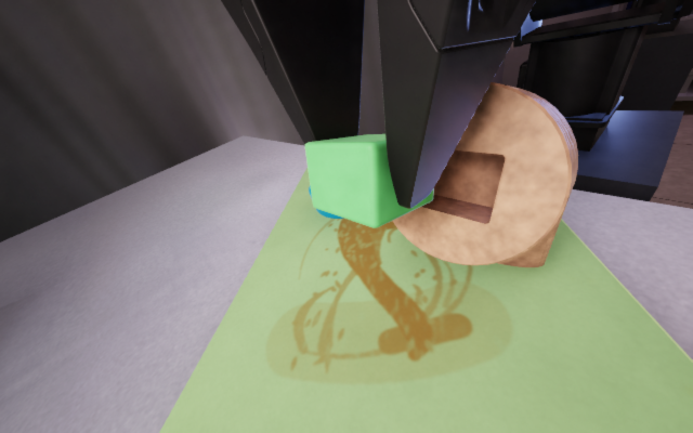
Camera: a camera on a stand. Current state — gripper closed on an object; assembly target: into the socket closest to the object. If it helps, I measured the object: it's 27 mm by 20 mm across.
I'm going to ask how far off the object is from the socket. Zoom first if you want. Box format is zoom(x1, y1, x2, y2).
zoom(270, 30, 580, 340)
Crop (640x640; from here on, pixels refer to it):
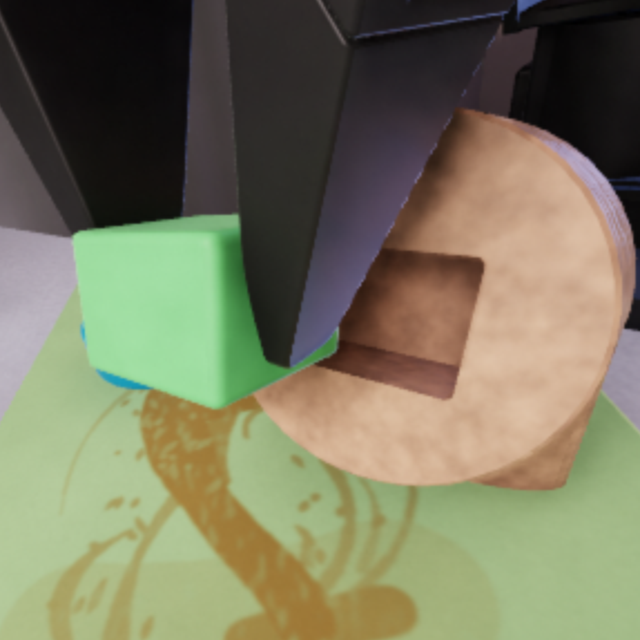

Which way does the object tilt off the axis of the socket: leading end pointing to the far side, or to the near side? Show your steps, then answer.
Leading end at (265, 279)
20 mm back along its center line: (175, 303)
If it were straight, that would be at (181, 302)
The difference has a component of 6.5 px to the far side
At about 5.39 px/mm, that's 6.5 / 5.39 = 1.2 mm
Its tail end leans asin(1.2 / 20) = 3° that way, so its leading end points to the near side
So: Near side

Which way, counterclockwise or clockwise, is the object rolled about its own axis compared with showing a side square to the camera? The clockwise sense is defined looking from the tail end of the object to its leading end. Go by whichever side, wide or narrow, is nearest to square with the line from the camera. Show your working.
Across its leading end, its midline runs from (265, 339) to (265, 212)
Square to the camera, that would run from (279, 340) to (251, 216)
So it's rolled about 16° clockwise
So: Clockwise

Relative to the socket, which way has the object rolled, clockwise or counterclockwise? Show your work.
Across its leading end, its midline runs from (265, 339) to (265, 212)
Matched to the socket, that would run from (262, 338) to (269, 212)
So it's rolled about 4° counterclockwise
So: Counterclockwise

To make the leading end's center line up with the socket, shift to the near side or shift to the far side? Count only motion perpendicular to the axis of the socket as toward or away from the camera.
Near side

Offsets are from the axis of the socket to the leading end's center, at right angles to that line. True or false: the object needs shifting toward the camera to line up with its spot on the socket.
True

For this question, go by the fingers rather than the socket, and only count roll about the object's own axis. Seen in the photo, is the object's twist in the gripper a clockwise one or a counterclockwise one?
It's a counterclockwise twist.
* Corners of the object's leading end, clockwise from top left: (201, 215), (349, 210), (340, 353), (206, 328)
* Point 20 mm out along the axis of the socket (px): (303, 347)
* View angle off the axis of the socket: 25 degrees
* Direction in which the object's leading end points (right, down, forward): [0.74, -0.29, 0.60]

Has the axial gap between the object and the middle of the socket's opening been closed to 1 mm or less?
No
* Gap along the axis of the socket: 8.3 mm
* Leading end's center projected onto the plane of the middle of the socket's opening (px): (293, 271)
